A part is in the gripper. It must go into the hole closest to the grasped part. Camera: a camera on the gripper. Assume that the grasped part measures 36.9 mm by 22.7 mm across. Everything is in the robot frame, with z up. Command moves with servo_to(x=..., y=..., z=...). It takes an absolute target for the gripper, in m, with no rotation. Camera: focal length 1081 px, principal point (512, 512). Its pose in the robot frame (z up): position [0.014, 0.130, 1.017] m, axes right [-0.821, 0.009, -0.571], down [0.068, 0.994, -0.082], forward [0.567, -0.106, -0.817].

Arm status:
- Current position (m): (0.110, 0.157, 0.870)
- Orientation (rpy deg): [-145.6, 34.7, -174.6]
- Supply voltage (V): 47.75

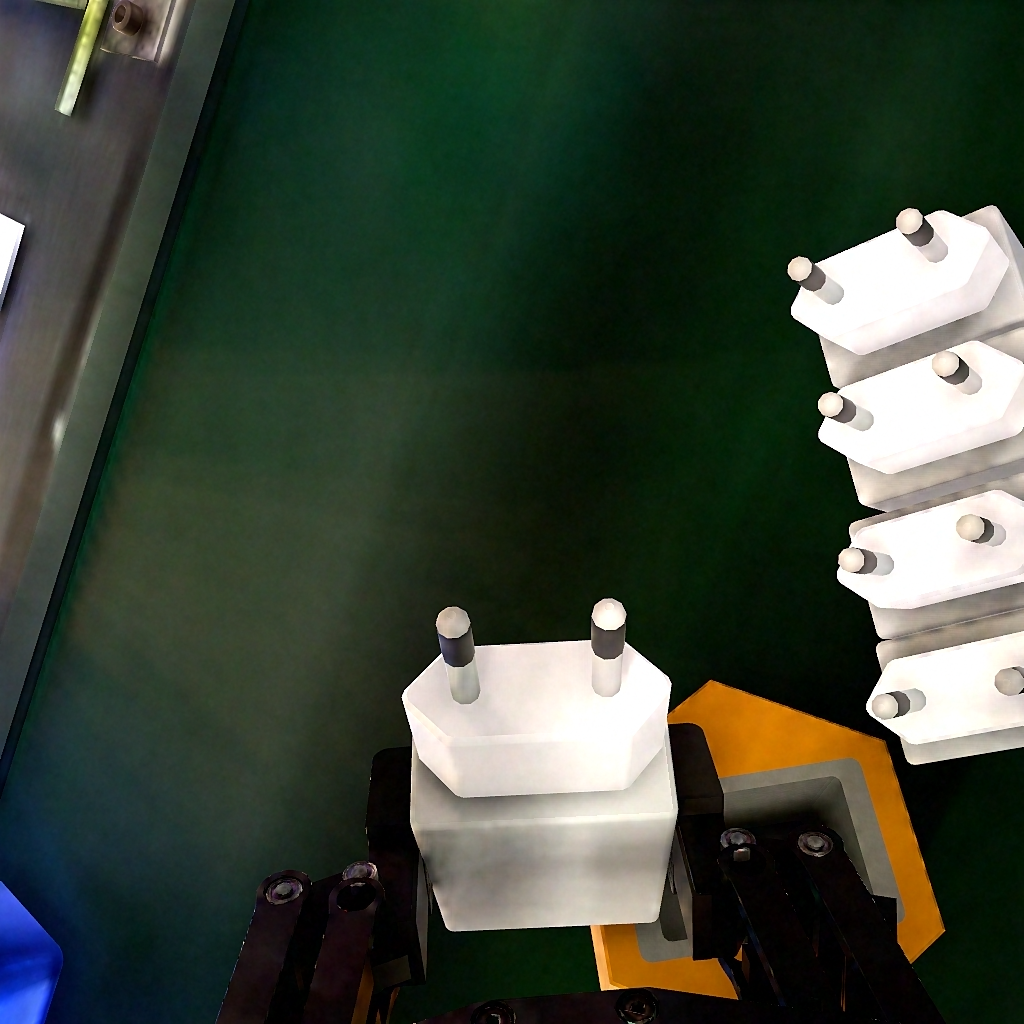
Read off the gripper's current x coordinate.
0.110 m
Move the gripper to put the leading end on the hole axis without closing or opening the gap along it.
servo_to(x=0.079, y=0.155, z=0.850)
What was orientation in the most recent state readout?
[-145.6, 34.7, -174.6]
